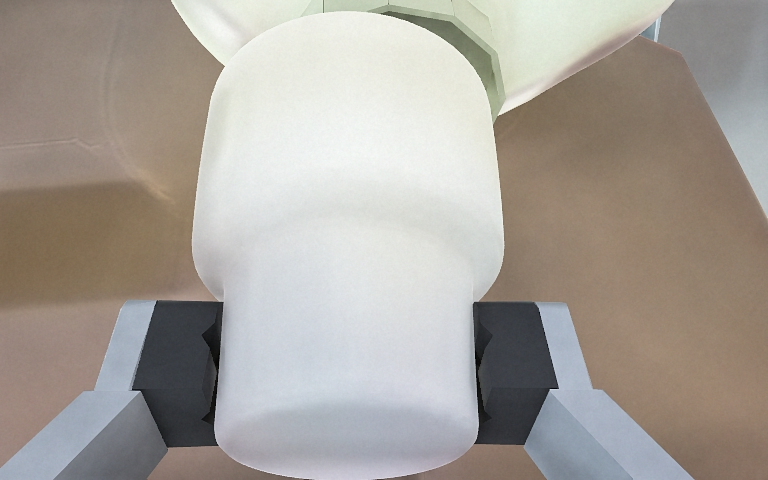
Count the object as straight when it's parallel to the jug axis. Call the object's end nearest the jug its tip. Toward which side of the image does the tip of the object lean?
Right

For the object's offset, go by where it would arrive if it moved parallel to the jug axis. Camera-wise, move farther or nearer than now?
Farther

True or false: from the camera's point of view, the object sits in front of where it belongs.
True

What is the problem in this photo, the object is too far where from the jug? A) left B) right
A

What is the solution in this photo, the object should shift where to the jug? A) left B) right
B
